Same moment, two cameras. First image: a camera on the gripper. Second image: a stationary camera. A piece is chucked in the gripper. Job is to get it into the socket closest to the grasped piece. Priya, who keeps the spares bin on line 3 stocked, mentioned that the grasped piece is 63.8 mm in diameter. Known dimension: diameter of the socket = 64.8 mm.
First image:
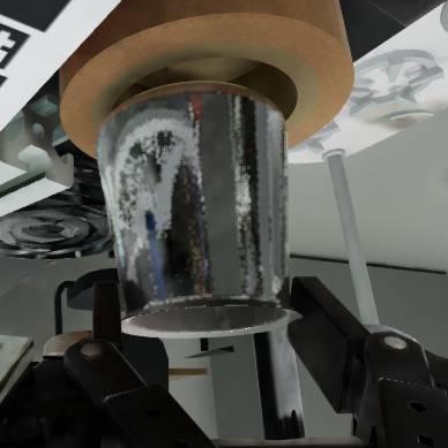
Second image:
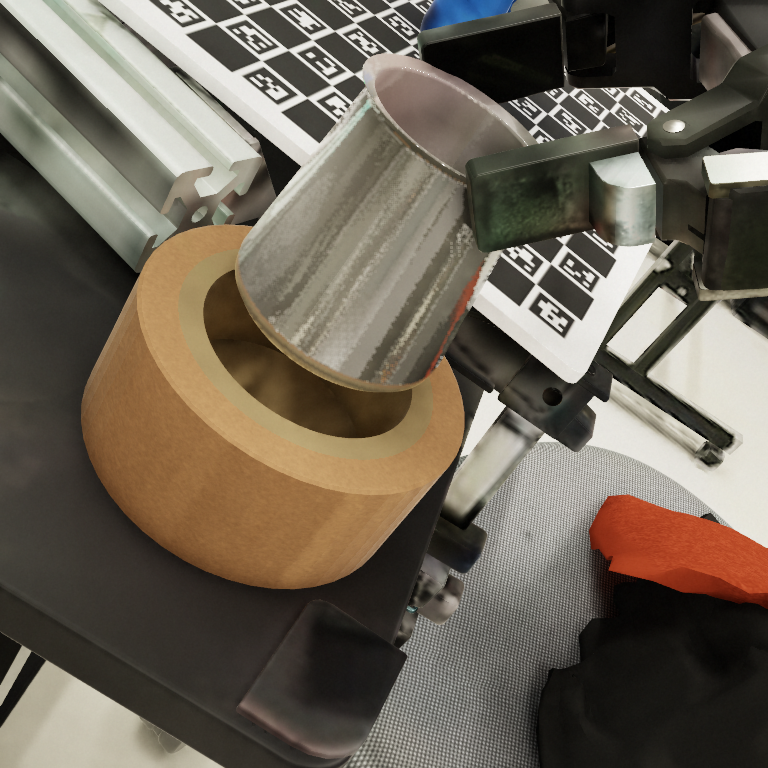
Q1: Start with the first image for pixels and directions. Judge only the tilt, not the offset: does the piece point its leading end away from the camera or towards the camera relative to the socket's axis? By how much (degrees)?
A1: 1 deg away

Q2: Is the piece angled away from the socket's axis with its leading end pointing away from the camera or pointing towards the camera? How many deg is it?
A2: 1 deg away

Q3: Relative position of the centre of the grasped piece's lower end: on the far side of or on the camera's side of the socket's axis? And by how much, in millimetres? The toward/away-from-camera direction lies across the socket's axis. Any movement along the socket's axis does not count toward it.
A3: 4.6 mm to the camera's side

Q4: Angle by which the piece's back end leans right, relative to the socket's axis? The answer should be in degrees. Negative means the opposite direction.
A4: -1

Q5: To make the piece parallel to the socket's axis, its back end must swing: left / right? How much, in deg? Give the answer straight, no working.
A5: 1 deg right
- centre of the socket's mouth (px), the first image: x=202, y=114
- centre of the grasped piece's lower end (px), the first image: x=187, y=127
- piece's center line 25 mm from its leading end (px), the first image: x=192, y=194
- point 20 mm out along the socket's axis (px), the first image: x=207, y=165
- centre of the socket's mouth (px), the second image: x=312, y=347
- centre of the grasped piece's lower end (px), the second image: x=331, y=318
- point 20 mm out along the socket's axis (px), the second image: x=345, y=296
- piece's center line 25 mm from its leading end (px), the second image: x=375, y=251
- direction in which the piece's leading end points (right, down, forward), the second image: [-0.49, 0.67, 0.56]
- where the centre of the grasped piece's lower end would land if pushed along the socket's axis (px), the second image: x=320, y=335
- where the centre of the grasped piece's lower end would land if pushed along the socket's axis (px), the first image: x=186, y=110

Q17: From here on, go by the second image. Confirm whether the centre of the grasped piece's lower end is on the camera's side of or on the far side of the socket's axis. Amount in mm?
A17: 7.0 mm to the far side

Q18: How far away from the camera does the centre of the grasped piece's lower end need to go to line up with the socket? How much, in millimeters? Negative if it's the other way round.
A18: -7.0
